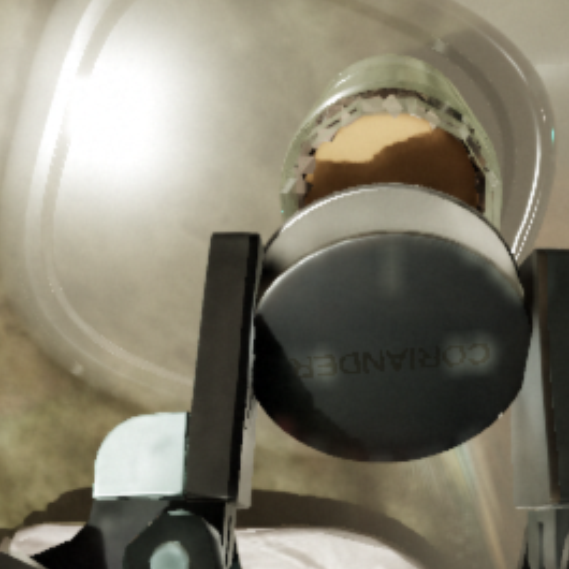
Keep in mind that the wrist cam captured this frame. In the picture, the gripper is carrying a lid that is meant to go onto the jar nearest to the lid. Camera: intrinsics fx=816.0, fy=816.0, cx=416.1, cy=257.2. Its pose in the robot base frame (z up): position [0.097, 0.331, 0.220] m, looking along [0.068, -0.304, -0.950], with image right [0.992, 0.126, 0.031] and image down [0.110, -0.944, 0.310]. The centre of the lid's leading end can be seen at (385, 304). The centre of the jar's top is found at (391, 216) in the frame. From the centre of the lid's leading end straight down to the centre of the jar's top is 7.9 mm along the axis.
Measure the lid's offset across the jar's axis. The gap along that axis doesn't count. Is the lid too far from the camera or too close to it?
Too far from the camera, by 12.9 mm.
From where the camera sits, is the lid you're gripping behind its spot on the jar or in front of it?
Behind
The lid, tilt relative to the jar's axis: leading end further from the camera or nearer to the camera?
Nearer
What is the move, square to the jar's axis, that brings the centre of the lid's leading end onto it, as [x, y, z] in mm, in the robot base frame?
[-0.6, 12.9, 0.0]
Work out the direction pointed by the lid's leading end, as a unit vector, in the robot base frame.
[-0.07, 0.21, -0.98]
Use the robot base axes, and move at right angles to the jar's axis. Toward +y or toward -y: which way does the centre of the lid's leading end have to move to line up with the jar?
+y
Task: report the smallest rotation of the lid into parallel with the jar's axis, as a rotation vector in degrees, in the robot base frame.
[-12, -4, 0]
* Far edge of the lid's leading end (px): (384, 409)
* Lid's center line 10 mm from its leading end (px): (388, 341)
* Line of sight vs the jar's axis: 15°
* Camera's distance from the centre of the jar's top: 13.7 cm
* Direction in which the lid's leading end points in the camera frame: [-0.08, -0.51, 0.86]
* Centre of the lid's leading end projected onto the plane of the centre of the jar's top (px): (386, 288)
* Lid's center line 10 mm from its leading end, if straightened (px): (385, 328)
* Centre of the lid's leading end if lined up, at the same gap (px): (391, 229)
